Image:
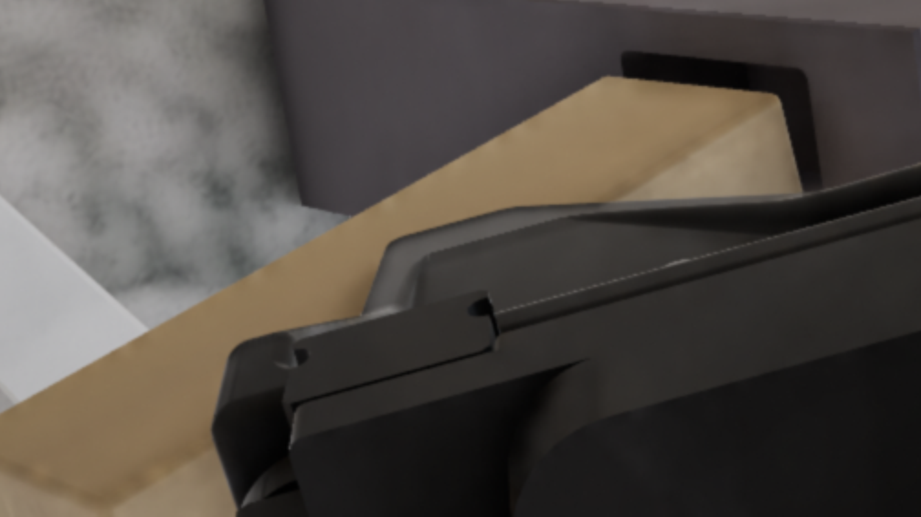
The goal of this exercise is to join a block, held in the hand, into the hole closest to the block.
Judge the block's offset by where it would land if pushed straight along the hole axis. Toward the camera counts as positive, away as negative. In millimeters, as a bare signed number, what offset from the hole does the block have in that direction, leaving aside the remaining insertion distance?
2.0

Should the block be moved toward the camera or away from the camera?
away from the camera

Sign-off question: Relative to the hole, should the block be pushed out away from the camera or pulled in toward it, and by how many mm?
Out away from the camera, 2.0 mm

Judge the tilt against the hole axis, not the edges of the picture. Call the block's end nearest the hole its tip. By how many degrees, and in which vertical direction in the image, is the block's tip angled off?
8.5° up

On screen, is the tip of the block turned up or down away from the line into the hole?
up
